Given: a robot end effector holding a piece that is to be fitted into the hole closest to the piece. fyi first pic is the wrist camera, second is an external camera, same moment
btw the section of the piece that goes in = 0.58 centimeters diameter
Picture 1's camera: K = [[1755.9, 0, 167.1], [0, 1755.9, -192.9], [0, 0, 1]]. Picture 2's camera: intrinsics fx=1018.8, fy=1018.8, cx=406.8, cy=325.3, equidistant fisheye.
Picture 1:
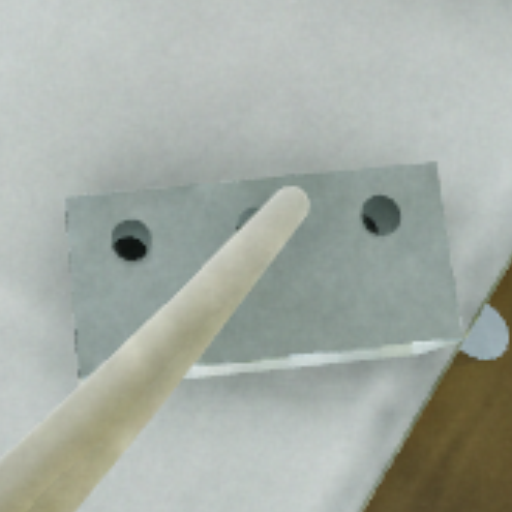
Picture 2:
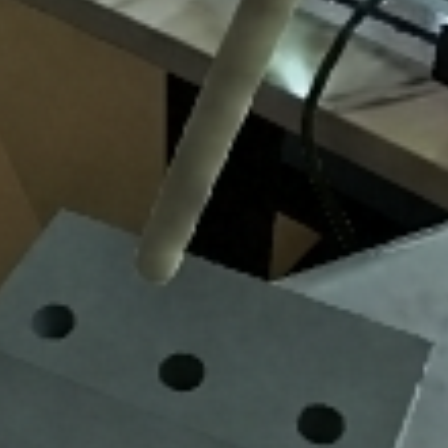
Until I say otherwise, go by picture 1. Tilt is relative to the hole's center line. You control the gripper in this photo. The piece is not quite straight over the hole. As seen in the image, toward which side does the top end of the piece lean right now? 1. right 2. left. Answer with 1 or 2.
2
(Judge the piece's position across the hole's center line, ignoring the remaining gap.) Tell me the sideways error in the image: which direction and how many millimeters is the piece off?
Right, 4.0 mm
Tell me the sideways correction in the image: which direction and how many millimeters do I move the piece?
Left, 4.0 mm
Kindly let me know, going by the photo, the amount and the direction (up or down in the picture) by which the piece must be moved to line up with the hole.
Down, 1.4 mm
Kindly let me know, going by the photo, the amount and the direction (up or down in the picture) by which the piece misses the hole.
Up, 1.4 mm
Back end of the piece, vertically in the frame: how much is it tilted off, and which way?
13°, down
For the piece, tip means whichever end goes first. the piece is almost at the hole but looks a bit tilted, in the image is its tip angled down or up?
its tip is angled up.
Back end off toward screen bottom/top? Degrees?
Toward screen bottom, 13°
